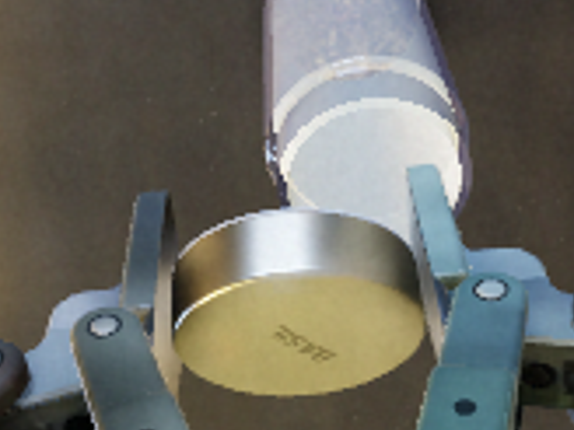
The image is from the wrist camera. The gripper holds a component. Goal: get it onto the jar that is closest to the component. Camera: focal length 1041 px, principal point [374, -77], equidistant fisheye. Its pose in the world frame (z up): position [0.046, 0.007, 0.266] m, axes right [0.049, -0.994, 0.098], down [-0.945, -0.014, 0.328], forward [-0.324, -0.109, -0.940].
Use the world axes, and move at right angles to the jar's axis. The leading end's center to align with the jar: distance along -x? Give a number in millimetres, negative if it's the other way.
-5
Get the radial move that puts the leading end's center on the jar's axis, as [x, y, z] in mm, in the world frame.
[5.2, -16.8, 0.0]
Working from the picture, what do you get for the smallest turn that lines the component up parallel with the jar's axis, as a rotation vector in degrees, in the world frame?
[-2, 19, 0]
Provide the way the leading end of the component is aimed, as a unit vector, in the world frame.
[0.32, 0.04, -0.95]
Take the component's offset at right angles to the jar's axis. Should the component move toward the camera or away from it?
toward
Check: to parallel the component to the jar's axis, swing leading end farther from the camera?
Yes
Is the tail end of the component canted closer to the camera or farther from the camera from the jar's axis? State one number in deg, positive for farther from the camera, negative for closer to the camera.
19
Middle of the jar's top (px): [369, 152]
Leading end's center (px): [294, 278]
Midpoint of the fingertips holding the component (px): [290, 215]
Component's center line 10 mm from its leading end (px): [298, 324]
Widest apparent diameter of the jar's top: 202 px
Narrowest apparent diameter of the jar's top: 167 px
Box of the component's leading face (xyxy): [171, 206, 415, 337]
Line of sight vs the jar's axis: 32°
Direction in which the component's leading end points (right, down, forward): [-0.12, -0.61, 0.78]
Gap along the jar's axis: 36 mm
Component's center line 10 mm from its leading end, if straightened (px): [296, 313]
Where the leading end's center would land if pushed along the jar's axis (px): [289, 173]
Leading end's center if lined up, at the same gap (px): [387, 254]
